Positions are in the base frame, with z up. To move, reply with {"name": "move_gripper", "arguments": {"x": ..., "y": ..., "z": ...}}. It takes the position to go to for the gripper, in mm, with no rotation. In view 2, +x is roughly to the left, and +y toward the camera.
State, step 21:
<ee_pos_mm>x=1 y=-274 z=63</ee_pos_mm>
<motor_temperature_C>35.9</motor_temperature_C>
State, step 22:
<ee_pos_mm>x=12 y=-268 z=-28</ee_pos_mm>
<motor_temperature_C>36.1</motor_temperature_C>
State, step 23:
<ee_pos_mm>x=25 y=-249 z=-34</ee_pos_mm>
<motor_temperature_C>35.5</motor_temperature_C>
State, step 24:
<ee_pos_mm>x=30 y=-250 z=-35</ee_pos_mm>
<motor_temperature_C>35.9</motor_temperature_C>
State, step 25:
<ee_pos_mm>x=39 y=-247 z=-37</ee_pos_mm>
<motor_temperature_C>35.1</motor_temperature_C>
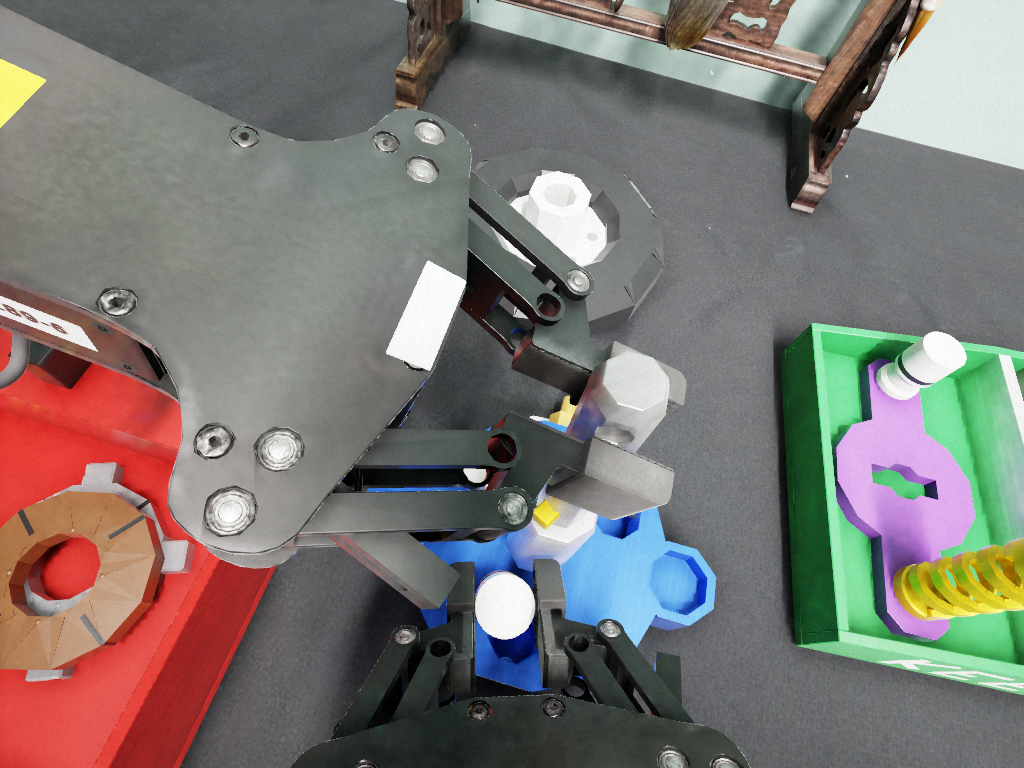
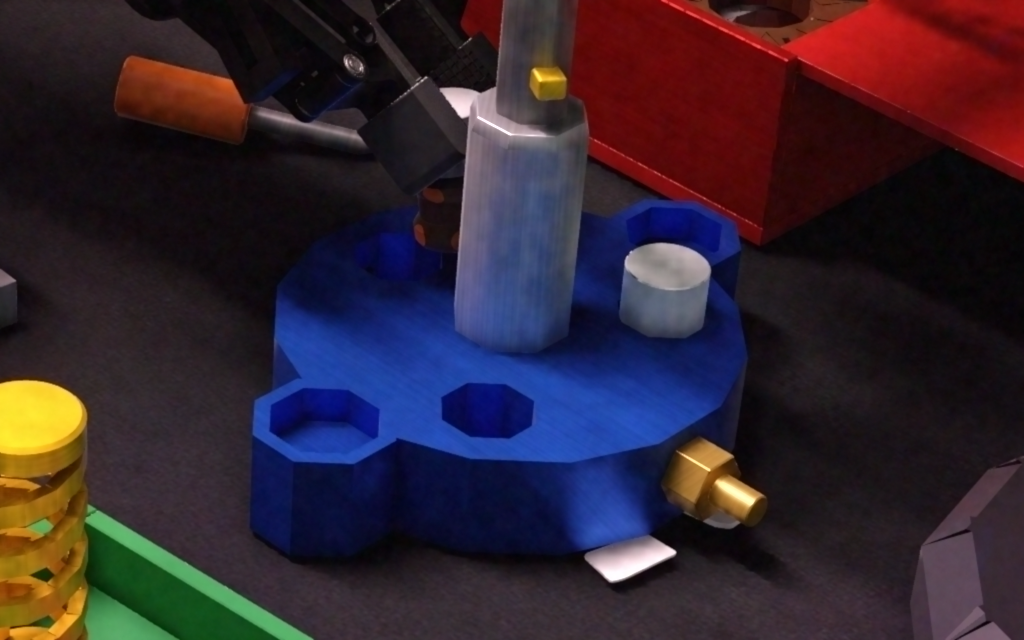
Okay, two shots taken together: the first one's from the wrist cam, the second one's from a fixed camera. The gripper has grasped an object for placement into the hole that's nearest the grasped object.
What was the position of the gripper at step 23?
x=25 y=-249 z=-34
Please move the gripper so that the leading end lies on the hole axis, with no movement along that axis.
{"name": "move_gripper", "arguments": {"x": 51, "y": -247, "z": -37}}
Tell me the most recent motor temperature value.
35.1 C
